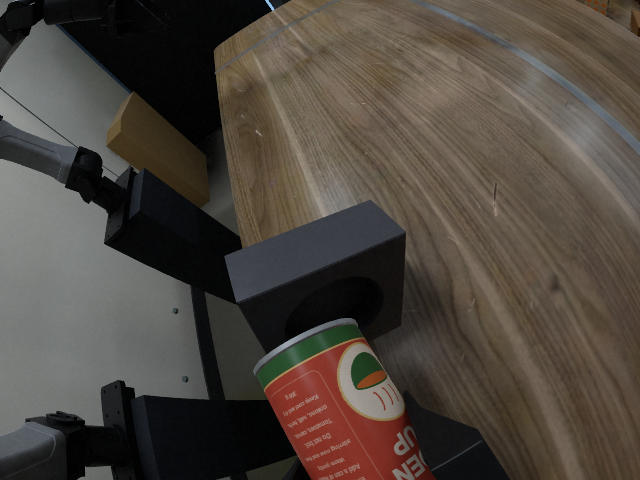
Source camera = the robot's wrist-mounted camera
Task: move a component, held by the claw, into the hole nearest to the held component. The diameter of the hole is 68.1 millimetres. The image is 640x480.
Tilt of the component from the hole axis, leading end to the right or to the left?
left

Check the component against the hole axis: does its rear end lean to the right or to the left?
right

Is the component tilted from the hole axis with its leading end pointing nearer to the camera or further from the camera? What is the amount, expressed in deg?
nearer, 18°

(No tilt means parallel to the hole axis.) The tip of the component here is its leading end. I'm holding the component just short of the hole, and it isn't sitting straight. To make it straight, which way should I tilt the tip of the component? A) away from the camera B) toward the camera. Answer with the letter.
A

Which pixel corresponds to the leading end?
(305, 349)

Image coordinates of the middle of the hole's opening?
(336, 318)

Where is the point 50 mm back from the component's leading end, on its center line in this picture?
(348, 423)

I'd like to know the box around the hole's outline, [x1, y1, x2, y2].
[284, 276, 383, 353]

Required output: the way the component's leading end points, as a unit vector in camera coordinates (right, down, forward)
[-0.47, -0.73, 0.50]

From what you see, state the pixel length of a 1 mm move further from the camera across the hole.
0.9

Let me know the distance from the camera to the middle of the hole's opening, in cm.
19.6 cm

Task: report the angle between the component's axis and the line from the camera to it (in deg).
76°

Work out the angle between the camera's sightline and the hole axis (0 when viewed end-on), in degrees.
56°

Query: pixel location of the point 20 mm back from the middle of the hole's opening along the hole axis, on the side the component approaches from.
(350, 342)

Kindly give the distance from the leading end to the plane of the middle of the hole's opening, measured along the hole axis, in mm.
12.4 mm

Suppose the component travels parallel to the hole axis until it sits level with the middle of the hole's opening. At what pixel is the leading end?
(298, 333)

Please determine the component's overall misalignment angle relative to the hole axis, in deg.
18°
